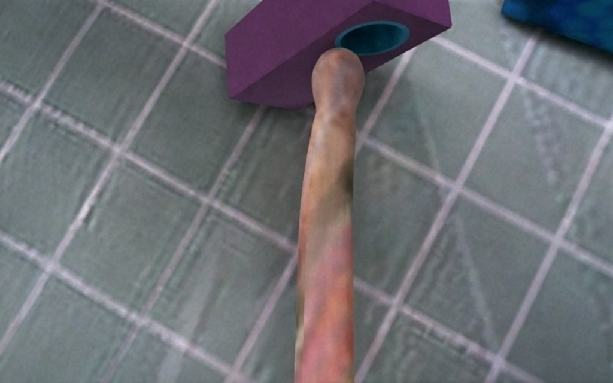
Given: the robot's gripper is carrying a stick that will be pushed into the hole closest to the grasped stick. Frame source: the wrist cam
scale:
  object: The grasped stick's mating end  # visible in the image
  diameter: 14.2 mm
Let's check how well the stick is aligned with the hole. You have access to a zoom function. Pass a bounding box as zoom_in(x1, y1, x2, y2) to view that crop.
zoom_in(220, 0, 450, 230)
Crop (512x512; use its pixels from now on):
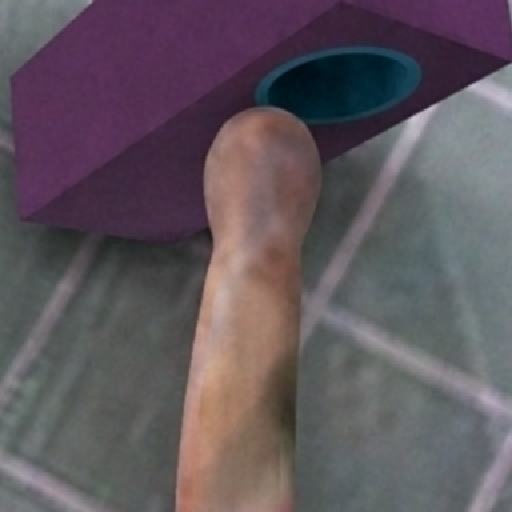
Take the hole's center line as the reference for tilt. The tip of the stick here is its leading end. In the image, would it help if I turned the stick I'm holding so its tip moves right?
No
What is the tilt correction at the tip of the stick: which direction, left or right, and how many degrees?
Left, 6°
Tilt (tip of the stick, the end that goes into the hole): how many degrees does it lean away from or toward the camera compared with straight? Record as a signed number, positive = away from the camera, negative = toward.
2°
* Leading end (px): (265, 112)
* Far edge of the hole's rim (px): (338, 117)
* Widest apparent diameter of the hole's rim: 143 px
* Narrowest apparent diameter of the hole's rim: 62 px
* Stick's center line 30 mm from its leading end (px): (260, 349)
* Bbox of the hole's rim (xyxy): [266, 53, 408, 119]
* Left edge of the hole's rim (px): (267, 98)
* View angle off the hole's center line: 65°
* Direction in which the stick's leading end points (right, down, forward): [0.03, -0.98, 0.19]
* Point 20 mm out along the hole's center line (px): (355, 243)
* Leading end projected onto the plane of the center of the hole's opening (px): (263, 95)
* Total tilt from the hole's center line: 7°
